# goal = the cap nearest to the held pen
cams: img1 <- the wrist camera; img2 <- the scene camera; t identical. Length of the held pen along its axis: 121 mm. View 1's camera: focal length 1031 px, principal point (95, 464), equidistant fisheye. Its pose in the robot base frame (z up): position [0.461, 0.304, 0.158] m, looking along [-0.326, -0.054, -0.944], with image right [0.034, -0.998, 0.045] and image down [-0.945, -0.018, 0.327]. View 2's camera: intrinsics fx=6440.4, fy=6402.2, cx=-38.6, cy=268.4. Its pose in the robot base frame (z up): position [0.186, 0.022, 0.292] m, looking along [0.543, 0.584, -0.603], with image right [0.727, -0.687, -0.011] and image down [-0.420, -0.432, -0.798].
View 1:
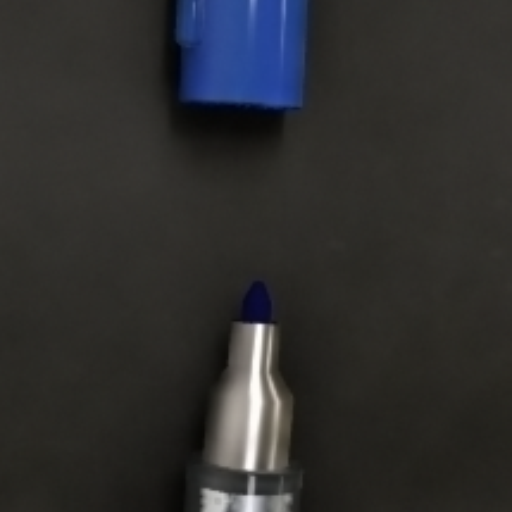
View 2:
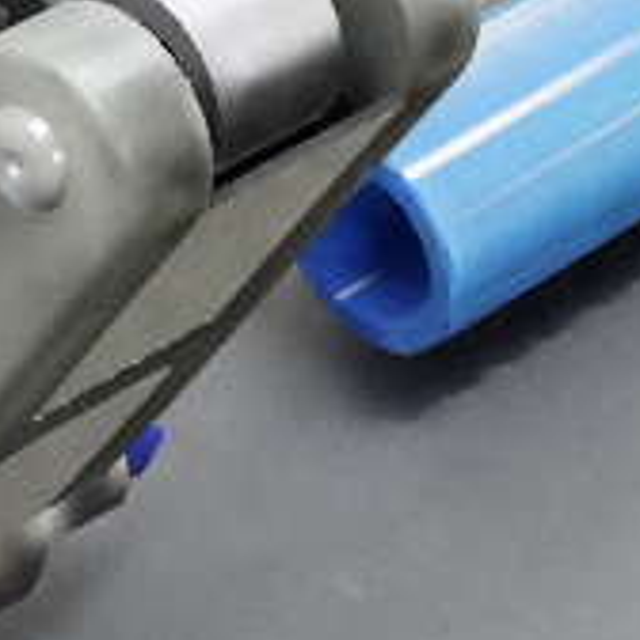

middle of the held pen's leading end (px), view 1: (258, 279)
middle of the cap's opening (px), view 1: (240, 105)
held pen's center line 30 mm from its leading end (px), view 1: (244, 476)
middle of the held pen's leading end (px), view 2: (158, 430)
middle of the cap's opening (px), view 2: (364, 247)
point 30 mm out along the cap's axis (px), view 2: (69, 423)
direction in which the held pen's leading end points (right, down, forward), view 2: [0.74, -0.33, 0.59]
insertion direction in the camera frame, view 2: [0.73, -0.42, 0.54]
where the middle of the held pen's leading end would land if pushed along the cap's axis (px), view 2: (408, 280)
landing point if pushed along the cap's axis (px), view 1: (269, 108)
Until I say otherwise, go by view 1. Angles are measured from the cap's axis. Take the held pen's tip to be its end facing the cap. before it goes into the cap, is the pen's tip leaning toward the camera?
no
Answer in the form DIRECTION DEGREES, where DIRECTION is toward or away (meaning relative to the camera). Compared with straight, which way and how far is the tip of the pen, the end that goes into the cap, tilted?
away 6
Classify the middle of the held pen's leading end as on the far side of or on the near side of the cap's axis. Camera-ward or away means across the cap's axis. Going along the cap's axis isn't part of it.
far side
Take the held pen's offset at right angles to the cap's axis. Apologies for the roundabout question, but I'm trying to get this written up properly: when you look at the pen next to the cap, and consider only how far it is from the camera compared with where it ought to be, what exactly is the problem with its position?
It's too far from the camera
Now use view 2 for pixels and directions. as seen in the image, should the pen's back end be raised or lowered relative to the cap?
it should be lowered.
